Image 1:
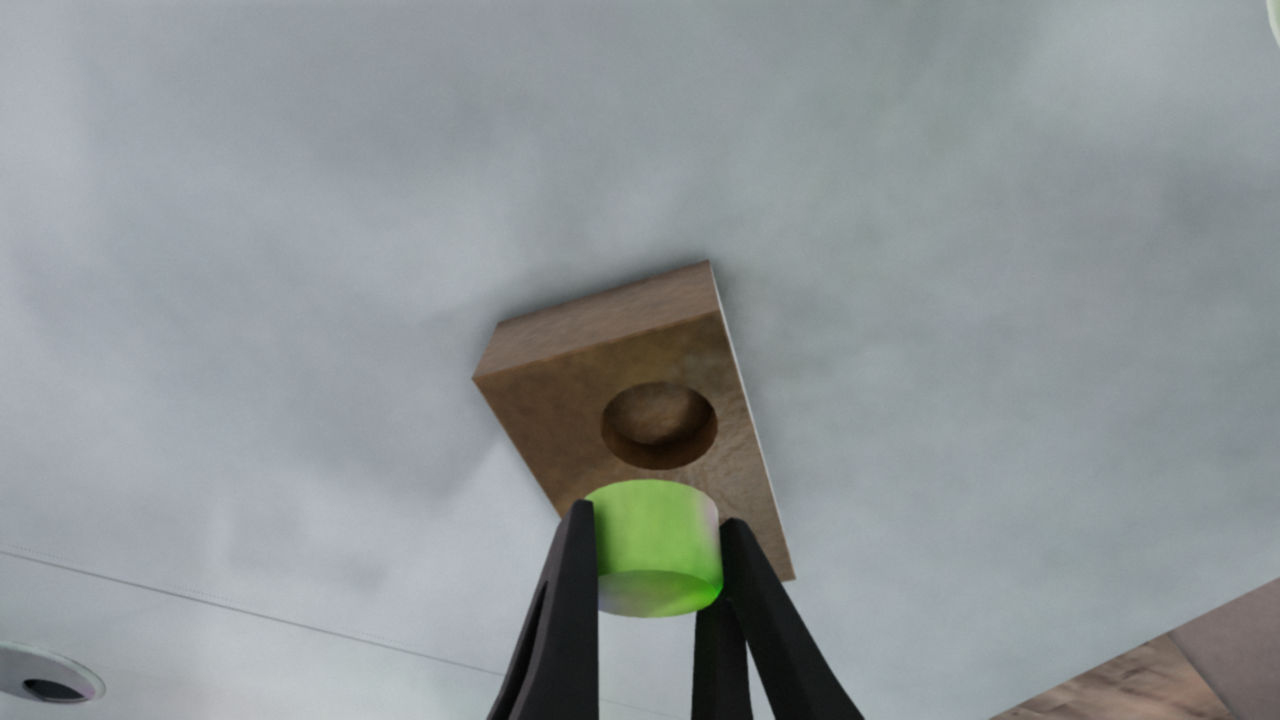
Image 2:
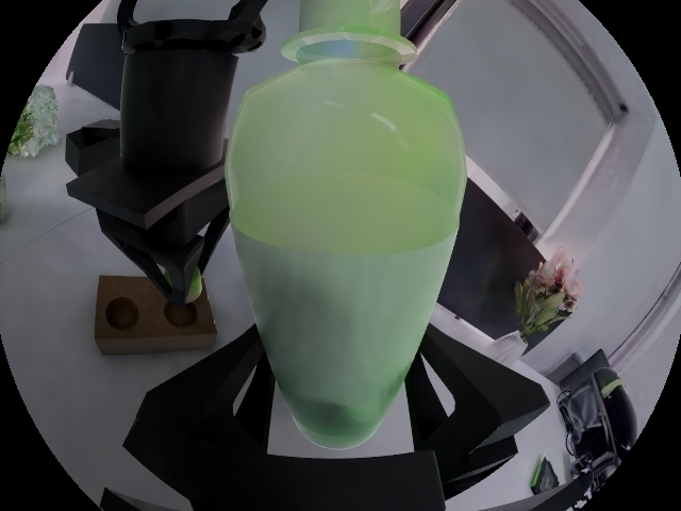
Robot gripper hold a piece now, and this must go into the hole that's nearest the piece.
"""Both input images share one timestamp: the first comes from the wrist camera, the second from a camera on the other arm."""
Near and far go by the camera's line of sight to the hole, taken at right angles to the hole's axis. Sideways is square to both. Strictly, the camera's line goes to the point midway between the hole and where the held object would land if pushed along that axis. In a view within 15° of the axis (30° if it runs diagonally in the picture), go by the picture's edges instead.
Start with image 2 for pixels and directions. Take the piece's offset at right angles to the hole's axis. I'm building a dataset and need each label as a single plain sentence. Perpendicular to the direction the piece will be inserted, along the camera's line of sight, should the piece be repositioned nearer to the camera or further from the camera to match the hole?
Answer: It should be repositioned nearer to the camera.
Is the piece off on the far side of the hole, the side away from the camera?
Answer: Yes
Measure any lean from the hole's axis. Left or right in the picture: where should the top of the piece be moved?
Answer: Right
